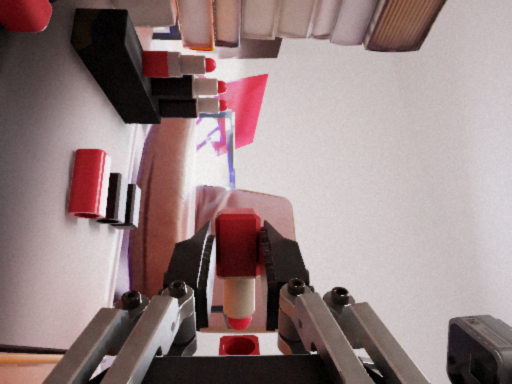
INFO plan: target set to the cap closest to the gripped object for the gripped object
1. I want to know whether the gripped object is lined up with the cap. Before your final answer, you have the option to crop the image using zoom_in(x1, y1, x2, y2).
zoom_in(150, 234, 300, 384)
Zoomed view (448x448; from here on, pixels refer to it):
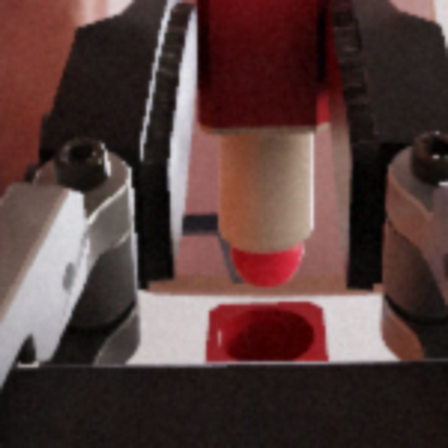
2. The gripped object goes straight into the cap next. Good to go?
No. Shift the gripped object 4.4 mm further from the camera. Then slide it straight in.
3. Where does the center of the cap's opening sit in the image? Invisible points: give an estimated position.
(266, 335)
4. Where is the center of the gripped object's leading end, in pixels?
(266, 281)
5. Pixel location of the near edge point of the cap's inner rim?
(266, 366)
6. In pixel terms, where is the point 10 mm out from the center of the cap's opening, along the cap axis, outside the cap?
(266, 282)
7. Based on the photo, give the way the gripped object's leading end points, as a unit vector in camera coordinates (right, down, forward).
[0.00, 0.99, 0.13]
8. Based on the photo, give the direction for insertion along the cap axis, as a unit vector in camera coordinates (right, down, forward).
[0.00, 0.99, 0.16]
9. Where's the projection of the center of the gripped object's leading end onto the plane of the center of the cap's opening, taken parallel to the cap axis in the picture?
(267, 351)
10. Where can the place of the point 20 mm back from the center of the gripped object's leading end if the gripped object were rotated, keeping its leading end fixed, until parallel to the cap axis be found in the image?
(266, 168)
